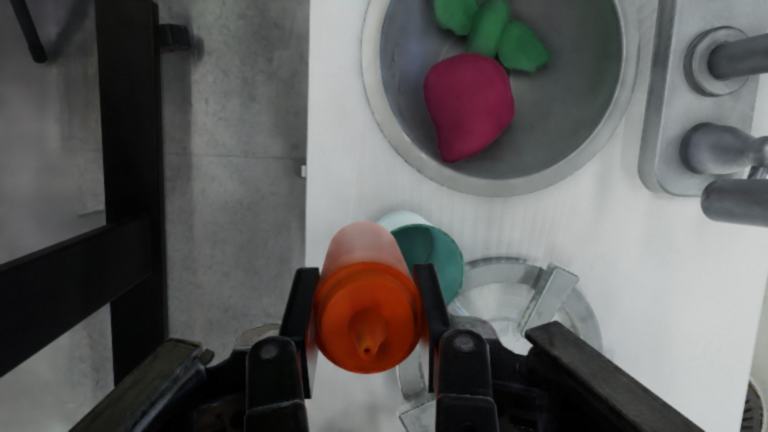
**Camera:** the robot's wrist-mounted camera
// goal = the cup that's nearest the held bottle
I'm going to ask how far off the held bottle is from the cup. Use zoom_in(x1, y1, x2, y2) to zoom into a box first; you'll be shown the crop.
zoom_in(220, 90, 560, 430)
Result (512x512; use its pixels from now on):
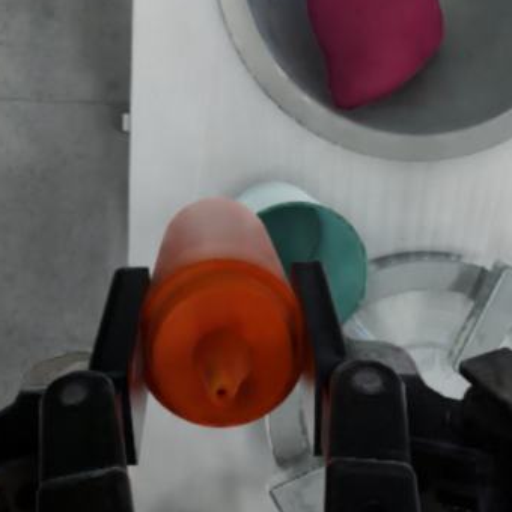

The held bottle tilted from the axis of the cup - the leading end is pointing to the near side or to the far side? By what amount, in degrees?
far side, 1 degree

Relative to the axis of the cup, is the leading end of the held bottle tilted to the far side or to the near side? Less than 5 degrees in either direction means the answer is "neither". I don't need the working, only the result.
neither

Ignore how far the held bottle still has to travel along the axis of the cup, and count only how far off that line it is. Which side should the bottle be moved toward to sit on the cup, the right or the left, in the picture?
right

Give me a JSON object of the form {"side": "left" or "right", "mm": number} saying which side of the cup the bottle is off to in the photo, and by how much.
{"side": "left", "mm": 22}

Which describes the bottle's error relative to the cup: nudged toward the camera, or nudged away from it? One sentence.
It's nudged toward the camera.

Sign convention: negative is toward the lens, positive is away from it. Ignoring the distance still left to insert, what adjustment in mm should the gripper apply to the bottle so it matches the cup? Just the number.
16
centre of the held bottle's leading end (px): x=216, y=250
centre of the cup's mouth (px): x=296, y=274
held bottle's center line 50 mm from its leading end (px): x=218, y=296
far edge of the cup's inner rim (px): x=315, y=338
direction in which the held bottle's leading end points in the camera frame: [-0.06, -0.14, 0.99]
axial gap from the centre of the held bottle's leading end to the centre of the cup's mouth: 2 mm
